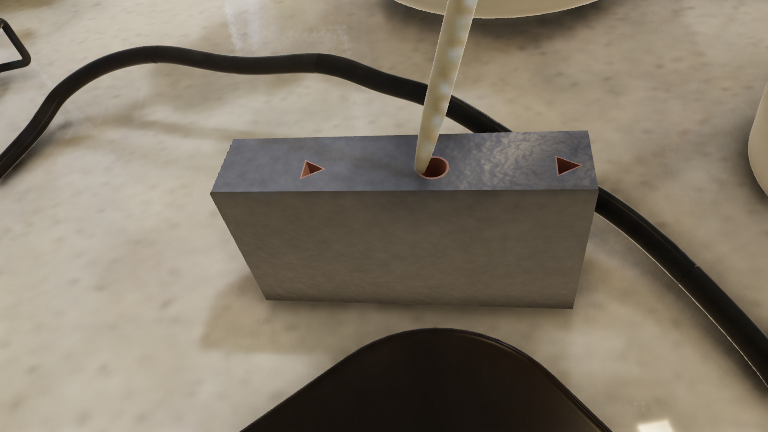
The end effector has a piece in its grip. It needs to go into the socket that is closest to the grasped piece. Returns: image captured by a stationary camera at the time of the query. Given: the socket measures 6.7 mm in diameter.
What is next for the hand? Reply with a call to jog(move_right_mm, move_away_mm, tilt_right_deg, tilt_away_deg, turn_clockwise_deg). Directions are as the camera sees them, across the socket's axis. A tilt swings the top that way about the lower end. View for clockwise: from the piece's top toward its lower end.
jog(3.3, 2.1, -18, -12, 0)
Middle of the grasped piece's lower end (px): [419, 172]
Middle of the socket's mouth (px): [432, 167]
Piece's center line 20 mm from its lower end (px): [438, 94]
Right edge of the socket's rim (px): [447, 165]
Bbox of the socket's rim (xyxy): [418, 157, 446, 177]
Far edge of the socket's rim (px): [431, 157]
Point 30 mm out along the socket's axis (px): [422, 59]
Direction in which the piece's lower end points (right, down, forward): [-0.17, 0.79, 0.58]
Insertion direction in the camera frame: [0.13, 0.65, 0.75]
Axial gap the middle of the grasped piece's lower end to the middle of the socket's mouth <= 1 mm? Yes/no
Yes
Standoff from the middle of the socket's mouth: 1 mm
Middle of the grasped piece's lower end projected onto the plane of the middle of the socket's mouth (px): [419, 175]
